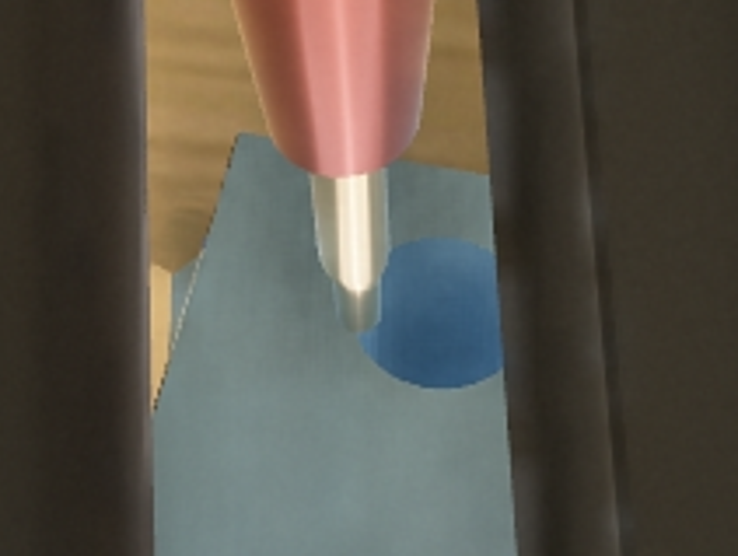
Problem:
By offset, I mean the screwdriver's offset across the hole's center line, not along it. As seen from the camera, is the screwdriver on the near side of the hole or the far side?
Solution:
near

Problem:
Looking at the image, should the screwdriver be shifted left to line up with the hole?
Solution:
No

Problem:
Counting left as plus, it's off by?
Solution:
4 mm
